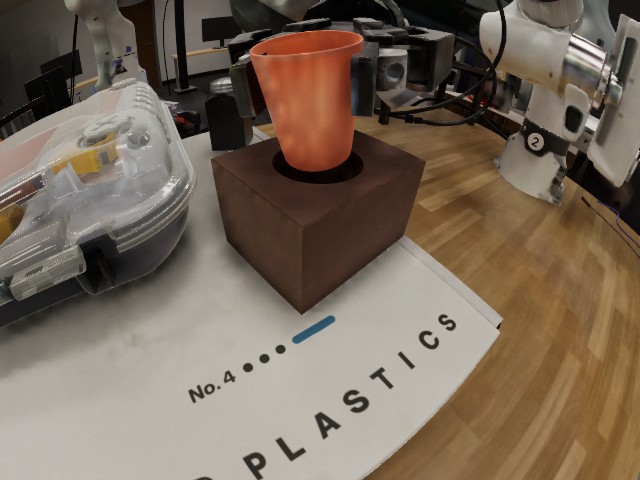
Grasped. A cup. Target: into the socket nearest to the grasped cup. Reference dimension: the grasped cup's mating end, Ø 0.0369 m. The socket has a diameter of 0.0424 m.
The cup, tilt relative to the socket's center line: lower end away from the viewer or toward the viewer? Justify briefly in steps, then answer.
If it were straight, the cup would be seen about 65° from end-on
It's seen about 54° from end-on
Its upper end leans 65 - 54 = 11° toward the viewer, so its lower end points away from the viewer
Answer: Away

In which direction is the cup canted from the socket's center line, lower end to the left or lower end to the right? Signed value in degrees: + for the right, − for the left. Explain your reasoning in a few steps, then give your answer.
Lower end at x=317, y=152
50 mm back along its center line: x=306, y=45
If it were straight, that would be at x=324, y=42
The difference has a component of 17.2 px to the left
At about 2.7 px/mm, that's 17.2 / 2.7 = 6.4 mm
Its upper end leans asin(6.4 / 50) = 7° that way, so its lower end points to the right
Answer: 7

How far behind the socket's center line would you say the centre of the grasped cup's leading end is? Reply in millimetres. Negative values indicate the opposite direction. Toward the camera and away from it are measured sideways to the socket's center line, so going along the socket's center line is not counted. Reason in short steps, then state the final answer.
Lower end at x=317, y=152, socket at x=318, y=160
Gap along the axis ≈ 3.5 mm
Pushed straight in, it lands at x=317, y=159
Its miss has a component of 0.8 px away from the viewer
Scale that way ≈ 0.96 px/mm
Offset = 0.8 / 0.96 = 0.8 mm
Answer: 0.8
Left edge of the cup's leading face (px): x=284, y=154
